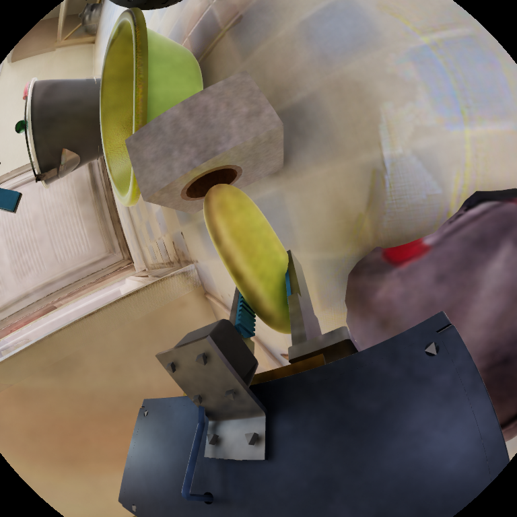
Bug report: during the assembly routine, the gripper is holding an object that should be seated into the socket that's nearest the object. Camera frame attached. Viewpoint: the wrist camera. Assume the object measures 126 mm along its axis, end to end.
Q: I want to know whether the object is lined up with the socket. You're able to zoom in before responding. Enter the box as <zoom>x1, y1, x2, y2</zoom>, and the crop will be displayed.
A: <zoom>40, 130, 310, 400</zoom>
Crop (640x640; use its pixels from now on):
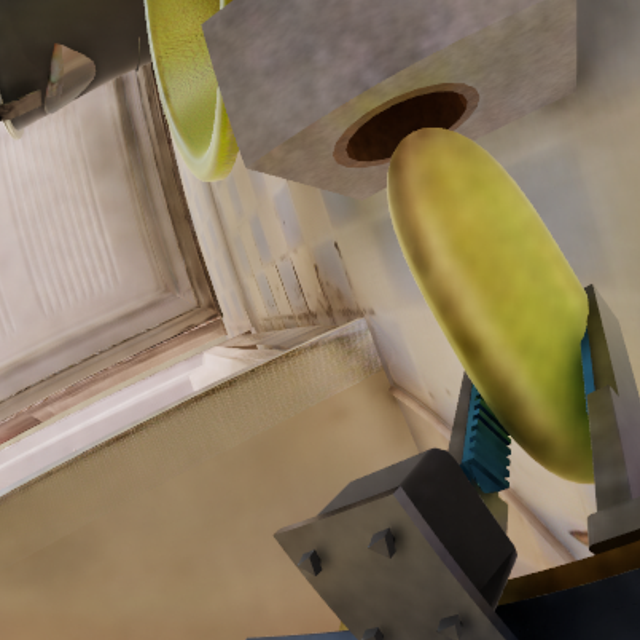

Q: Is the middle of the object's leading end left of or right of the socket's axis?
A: right

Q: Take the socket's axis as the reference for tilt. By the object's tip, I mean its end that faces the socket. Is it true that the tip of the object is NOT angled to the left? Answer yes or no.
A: no

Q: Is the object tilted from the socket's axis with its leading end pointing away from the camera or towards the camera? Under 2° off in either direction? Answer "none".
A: away

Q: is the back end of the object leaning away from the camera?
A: no
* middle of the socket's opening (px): (407, 128)
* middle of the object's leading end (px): (414, 136)
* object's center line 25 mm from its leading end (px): (449, 198)
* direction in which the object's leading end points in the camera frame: [-0.49, -0.87, 0.06]
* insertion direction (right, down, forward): [-0.43, -0.90, -0.02]
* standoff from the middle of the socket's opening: 3.5 mm
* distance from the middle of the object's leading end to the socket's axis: 1.2 mm
